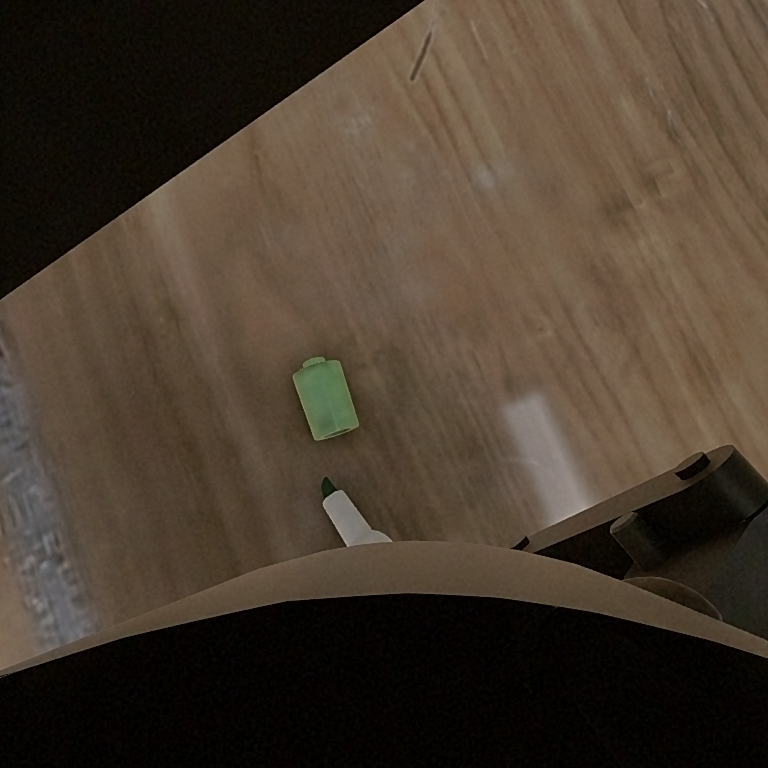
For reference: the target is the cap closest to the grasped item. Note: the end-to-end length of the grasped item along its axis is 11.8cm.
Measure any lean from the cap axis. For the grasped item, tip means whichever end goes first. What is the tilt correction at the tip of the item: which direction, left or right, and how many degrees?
Right, 15°

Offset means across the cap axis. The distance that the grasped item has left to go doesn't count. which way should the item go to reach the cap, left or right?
right

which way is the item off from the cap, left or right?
left

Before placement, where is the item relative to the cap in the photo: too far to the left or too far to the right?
It's too far to the left.

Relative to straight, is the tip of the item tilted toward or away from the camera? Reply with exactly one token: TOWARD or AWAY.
AWAY

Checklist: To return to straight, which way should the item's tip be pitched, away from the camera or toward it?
The tip should be pitched 16° toward the camera.

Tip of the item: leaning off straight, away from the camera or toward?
Away
